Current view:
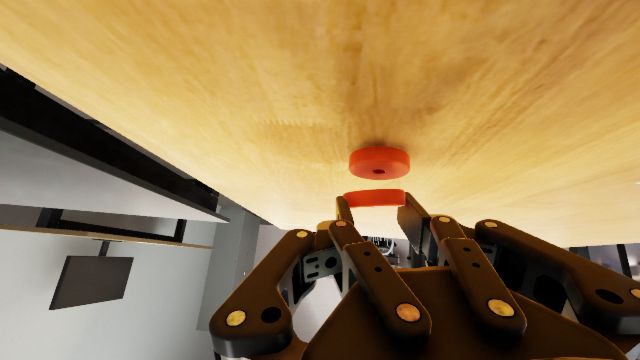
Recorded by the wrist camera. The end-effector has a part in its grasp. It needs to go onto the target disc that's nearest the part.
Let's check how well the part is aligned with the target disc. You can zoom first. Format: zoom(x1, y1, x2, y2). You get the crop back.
zoom(320, 130, 430, 240)
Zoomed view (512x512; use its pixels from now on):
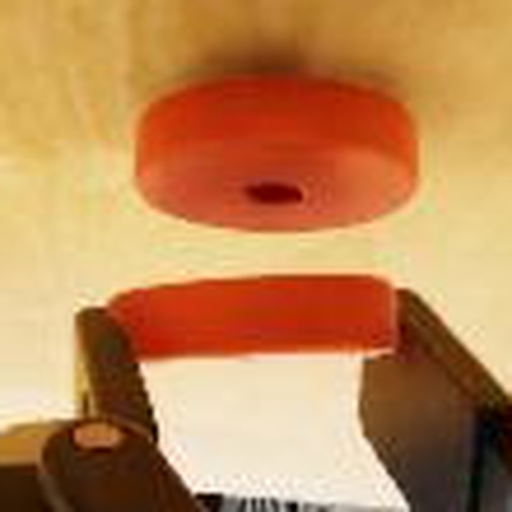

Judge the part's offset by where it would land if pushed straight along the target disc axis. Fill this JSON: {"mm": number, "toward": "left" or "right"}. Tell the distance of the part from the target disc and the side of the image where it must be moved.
{"mm": 3.0, "toward": "right"}

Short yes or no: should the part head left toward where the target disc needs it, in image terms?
No

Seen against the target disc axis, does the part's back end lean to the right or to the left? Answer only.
Right

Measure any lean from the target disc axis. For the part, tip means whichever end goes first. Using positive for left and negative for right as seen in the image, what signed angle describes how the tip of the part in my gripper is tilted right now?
5°

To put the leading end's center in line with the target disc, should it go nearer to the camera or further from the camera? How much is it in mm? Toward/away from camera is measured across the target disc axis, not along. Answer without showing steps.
Nearer, 2.2 mm

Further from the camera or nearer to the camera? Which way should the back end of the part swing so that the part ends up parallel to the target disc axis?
Nearer

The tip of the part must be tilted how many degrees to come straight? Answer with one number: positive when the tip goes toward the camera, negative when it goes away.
-10°

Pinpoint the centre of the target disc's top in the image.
[272, 194]

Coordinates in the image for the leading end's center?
[247, 288]

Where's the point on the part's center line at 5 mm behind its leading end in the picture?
[249, 325]

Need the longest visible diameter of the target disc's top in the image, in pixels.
286 px

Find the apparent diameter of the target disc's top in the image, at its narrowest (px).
93 px

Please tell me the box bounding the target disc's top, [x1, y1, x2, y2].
[132, 143, 419, 235]

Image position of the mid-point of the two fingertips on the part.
[239, 358]

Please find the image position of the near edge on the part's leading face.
[248, 274]

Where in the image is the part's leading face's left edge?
[106, 296]

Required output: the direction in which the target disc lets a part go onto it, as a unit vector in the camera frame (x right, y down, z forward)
[0.08, -0.95, 0.29]

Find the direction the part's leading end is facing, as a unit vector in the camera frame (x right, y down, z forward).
[-0.04, -0.99, 0.14]

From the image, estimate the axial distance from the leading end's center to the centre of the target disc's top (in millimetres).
12.5 mm

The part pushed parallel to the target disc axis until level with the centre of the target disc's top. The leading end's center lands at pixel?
[249, 199]

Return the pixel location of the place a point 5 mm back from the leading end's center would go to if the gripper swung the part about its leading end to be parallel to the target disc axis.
[246, 324]
